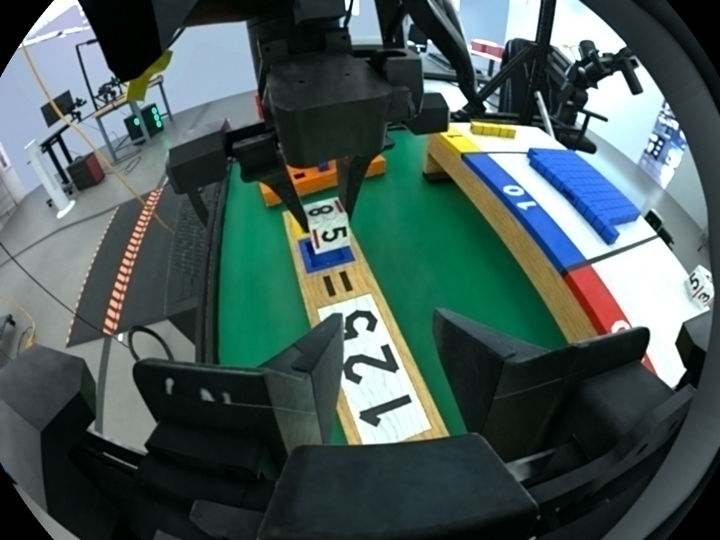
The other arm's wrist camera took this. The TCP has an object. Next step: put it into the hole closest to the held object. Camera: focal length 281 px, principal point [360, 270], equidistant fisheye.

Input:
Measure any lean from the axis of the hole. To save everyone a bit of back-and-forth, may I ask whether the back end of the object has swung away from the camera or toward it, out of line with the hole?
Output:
Away
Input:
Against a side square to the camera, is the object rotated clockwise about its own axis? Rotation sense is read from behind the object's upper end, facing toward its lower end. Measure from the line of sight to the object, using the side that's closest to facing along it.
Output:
no
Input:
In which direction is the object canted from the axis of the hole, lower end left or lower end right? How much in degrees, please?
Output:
right, 2°
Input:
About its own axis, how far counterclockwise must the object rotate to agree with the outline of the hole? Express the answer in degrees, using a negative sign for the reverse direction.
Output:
1
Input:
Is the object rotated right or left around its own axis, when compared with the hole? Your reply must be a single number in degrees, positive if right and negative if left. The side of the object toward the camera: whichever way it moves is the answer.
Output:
-1
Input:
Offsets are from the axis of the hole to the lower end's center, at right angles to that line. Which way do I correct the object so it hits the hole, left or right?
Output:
left
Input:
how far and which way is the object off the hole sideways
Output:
4.9 mm right
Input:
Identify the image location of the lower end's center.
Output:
[329, 238]
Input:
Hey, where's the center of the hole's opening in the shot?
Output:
[325, 250]
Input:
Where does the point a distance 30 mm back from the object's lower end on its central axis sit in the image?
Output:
[324, 209]
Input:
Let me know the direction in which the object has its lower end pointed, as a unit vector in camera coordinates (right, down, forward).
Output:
[0.07, 0.70, 0.71]
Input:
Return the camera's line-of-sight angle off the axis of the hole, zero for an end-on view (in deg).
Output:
44°
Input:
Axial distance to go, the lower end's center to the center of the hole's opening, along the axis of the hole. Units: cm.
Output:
1.55 cm
